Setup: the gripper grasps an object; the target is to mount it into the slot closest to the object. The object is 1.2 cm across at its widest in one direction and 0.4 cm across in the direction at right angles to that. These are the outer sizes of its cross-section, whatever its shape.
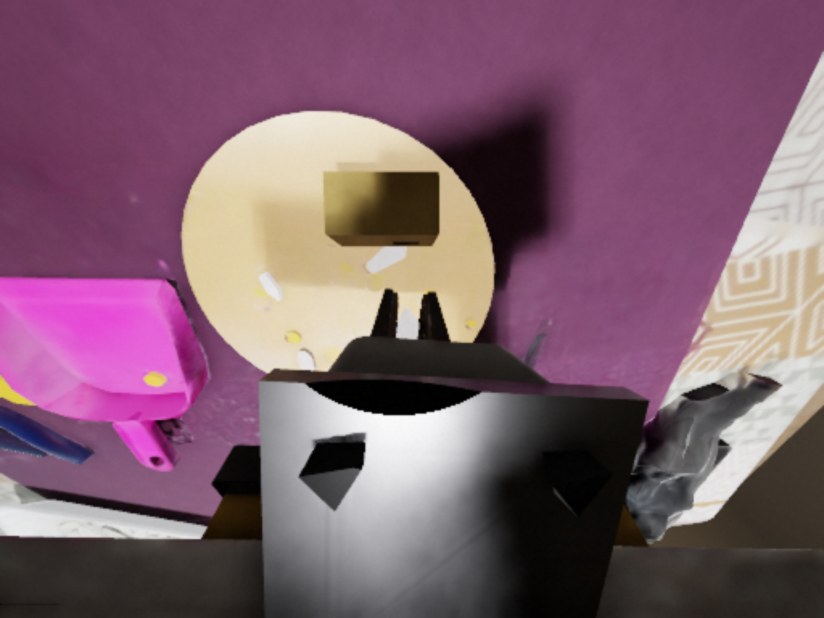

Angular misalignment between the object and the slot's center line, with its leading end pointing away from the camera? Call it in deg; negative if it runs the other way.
-1.3
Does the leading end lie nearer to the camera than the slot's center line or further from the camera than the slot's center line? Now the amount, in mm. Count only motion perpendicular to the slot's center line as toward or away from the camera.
Can't tell exactly from this view: somewhere between 14 mm nearer and 4 mm further. A closer look or another angle would help.
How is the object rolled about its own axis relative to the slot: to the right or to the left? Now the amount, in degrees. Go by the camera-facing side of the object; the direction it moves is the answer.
Unclear from this view: somewhere between 33.0° left and 0.0°. A closer look or another angle would help.
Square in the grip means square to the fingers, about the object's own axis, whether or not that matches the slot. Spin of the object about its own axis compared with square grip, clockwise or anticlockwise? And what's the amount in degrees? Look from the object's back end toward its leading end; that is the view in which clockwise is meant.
Hard to tell from this view: probably between 18.0° clockwise and 15.0° anticlockwise. A closer look or another angle would help.
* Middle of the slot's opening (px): (406, 243)
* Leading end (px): (406, 307)
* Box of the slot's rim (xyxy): [392, 242, 419, 244]
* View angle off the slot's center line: 78.3°
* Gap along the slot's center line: 35 mm
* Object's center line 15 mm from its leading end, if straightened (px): (406, 336)
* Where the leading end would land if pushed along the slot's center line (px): (405, 239)
